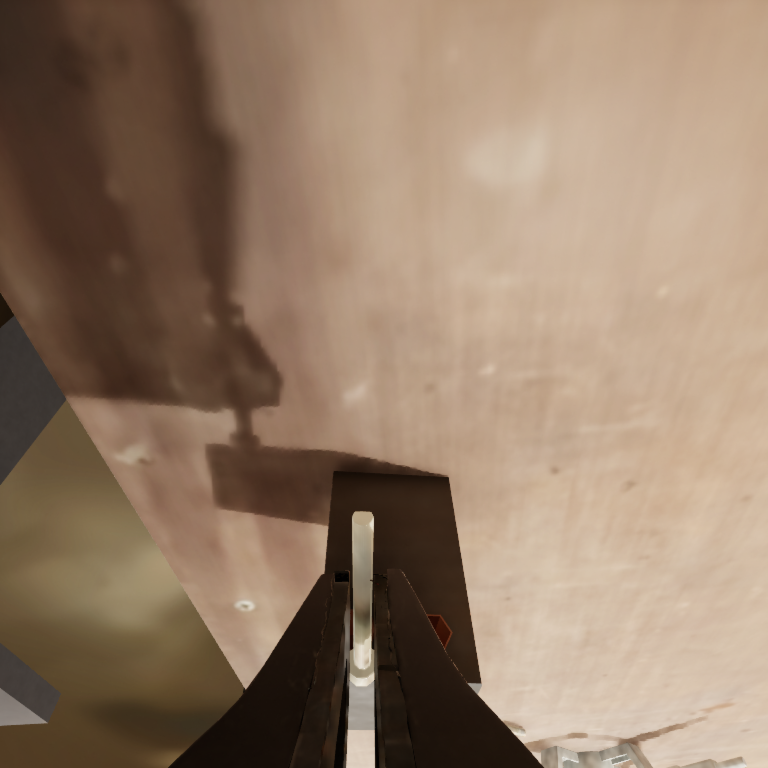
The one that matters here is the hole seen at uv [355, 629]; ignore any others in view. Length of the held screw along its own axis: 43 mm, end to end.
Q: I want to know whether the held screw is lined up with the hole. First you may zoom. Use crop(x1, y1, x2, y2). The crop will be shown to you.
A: crop(220, 508, 480, 768)
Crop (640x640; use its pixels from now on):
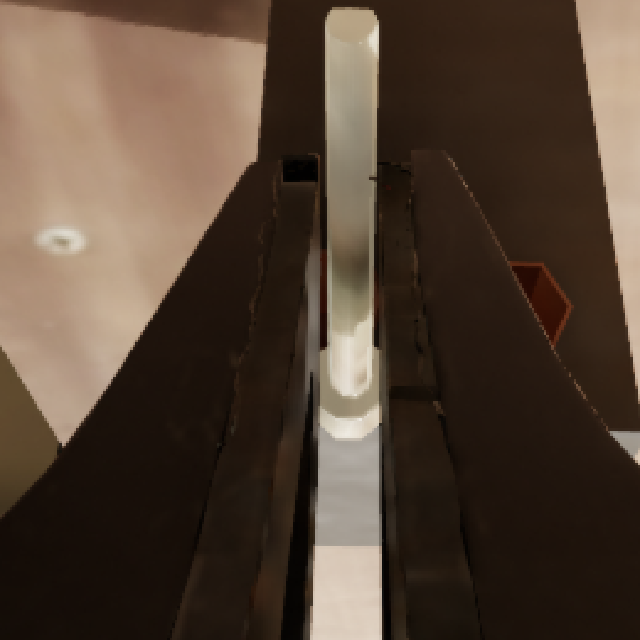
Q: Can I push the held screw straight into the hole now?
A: Not yet. Tilt the held screw's tail end 5° right and 6° closer to the camera, pivoting on its leading end. Move the held screw 3 mm left and 8 mm farther from the camera. Then push it straight in.
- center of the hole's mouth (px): [333, 299]
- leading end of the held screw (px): [350, 399]
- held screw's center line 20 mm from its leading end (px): [351, 247]
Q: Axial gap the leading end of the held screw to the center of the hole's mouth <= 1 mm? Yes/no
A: yes
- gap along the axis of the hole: 1 mm
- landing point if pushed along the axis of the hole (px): [349, 404]
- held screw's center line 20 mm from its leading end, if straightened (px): [369, 278]
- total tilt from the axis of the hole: 8°
